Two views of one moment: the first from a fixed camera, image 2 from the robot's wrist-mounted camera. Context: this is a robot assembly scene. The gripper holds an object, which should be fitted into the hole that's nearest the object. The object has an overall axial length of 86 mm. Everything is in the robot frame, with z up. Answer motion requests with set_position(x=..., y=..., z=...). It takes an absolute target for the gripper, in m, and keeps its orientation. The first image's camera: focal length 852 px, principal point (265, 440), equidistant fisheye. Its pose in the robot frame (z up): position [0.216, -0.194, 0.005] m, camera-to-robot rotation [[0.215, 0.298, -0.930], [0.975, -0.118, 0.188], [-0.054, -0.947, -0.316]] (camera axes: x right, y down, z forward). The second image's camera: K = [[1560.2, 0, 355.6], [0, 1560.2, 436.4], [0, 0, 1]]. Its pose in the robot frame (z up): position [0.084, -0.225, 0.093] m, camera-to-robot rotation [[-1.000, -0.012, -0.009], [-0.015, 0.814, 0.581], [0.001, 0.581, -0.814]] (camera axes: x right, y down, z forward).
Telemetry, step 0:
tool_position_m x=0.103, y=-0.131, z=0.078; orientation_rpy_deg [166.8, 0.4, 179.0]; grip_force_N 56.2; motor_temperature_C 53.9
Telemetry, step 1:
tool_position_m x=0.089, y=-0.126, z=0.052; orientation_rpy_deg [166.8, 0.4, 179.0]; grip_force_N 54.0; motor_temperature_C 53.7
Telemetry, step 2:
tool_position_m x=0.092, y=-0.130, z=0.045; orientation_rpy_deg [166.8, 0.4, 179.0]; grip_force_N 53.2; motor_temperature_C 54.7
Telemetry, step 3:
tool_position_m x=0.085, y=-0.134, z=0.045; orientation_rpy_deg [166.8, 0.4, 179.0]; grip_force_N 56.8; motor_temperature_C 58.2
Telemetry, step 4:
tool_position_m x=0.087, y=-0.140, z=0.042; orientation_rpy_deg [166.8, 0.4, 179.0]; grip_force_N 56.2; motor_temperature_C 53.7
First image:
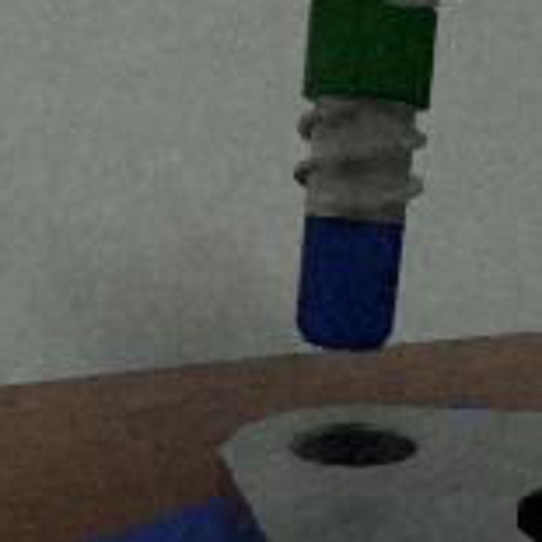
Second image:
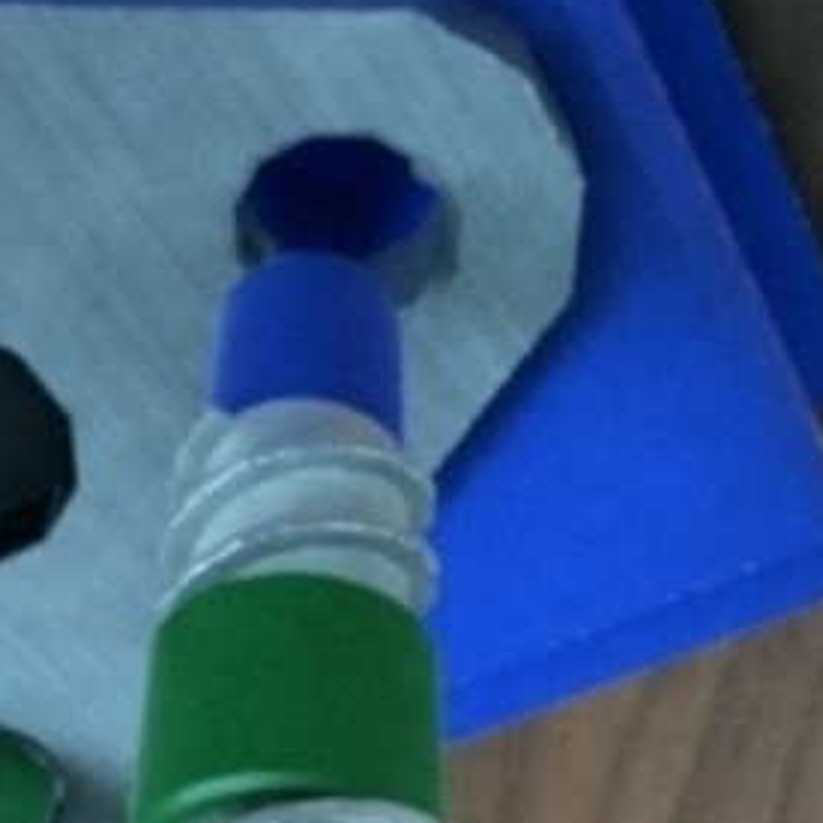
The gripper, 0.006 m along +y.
set_position(x=0.087, y=-0.134, z=0.042)
